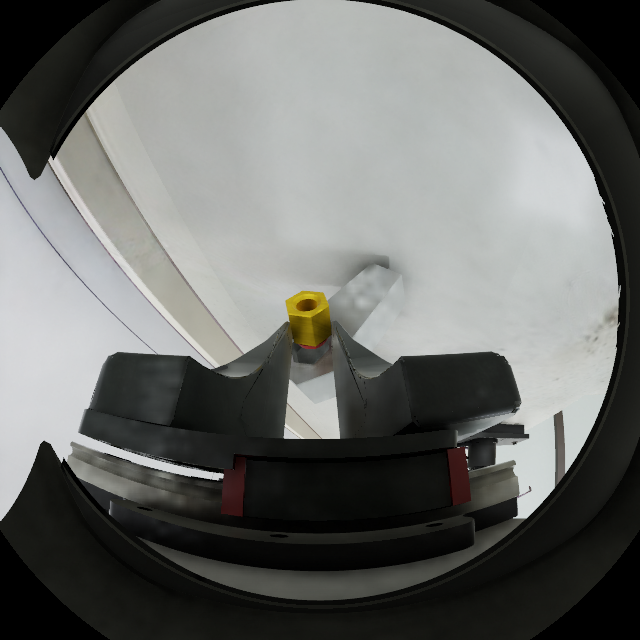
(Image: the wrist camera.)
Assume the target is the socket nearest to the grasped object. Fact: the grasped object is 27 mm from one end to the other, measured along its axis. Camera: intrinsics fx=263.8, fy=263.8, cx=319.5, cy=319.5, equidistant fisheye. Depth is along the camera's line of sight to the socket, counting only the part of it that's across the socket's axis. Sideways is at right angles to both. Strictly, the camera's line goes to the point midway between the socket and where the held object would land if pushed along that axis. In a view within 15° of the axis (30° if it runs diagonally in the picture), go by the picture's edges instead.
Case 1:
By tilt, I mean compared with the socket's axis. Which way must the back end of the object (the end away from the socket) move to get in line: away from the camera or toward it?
Toward it

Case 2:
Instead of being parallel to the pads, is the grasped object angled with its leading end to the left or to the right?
Right

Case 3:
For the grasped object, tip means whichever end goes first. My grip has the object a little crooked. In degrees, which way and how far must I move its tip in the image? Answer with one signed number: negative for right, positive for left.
-17°

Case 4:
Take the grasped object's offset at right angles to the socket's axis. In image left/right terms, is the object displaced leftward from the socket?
No

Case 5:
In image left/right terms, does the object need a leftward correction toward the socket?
Yes

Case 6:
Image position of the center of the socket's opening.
[309, 346]

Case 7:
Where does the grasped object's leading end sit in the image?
[312, 338]

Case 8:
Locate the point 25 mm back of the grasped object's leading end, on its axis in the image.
[306, 305]

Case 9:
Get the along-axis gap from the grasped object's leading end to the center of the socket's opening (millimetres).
6.8 mm

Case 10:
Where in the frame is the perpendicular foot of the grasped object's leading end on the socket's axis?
[305, 340]

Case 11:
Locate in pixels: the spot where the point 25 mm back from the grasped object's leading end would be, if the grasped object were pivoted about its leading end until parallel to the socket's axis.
[295, 312]

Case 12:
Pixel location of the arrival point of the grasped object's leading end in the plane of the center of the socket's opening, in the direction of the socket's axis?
[315, 344]
